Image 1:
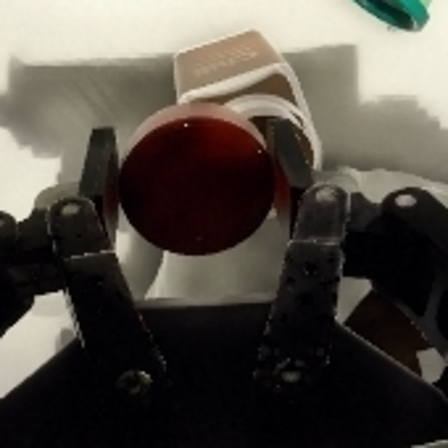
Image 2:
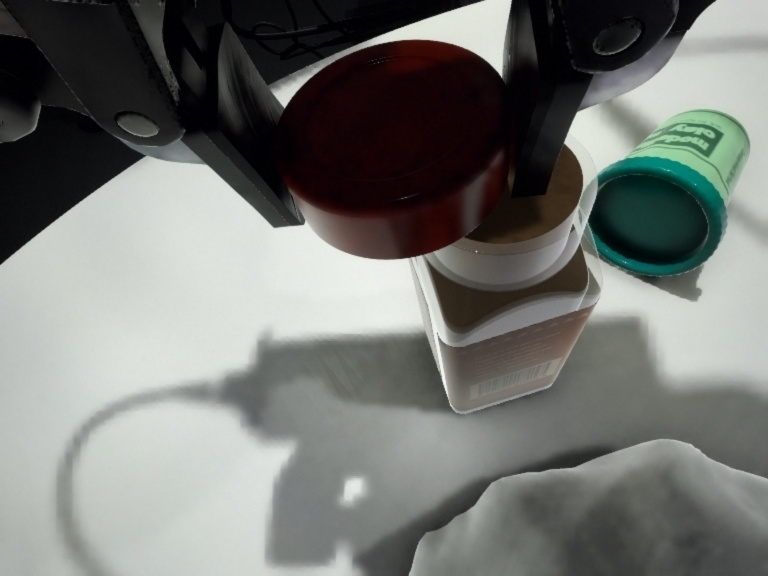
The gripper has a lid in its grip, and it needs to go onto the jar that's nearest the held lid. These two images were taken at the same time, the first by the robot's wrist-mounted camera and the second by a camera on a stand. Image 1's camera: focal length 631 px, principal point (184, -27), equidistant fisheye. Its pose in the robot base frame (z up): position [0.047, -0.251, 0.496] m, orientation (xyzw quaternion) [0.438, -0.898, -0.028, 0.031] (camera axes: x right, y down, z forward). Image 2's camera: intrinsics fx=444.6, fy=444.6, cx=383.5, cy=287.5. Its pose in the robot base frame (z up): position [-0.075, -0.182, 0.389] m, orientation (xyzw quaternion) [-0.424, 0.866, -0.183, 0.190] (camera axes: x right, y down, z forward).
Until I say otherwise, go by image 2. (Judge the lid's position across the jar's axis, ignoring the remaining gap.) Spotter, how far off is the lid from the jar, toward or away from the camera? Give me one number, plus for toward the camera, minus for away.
-1.1 mm

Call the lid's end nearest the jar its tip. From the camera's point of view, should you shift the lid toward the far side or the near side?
The near side

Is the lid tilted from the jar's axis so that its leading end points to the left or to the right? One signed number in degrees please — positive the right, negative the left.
0.9

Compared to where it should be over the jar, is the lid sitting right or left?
left

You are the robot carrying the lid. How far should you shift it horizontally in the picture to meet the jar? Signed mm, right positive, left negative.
+20.6 mm

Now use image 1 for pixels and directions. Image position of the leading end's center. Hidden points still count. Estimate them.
(195, 170)

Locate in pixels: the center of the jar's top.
(262, 165)

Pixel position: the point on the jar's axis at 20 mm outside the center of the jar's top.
(273, 191)

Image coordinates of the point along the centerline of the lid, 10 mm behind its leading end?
(197, 184)

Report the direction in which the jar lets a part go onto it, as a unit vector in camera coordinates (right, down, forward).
[-0.03, -0.08, 1.00]

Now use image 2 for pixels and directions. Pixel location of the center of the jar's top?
(500, 178)

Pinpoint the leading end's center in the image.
(399, 171)

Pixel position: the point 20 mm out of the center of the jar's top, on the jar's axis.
(506, 97)

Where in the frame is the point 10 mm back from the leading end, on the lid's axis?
(391, 134)

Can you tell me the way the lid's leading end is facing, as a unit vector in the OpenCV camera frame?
[0.19, 0.46, 0.87]

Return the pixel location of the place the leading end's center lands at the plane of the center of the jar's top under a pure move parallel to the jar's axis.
(402, 185)

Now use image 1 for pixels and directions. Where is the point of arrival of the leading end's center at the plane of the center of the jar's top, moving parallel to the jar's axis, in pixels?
(195, 165)

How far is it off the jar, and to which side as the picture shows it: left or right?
19.9 mm to the left

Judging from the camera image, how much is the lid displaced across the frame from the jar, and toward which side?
19.9 mm toward the left

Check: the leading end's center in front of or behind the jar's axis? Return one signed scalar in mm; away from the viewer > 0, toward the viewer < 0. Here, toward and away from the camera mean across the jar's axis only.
-5.8

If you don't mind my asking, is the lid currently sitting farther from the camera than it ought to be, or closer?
closer
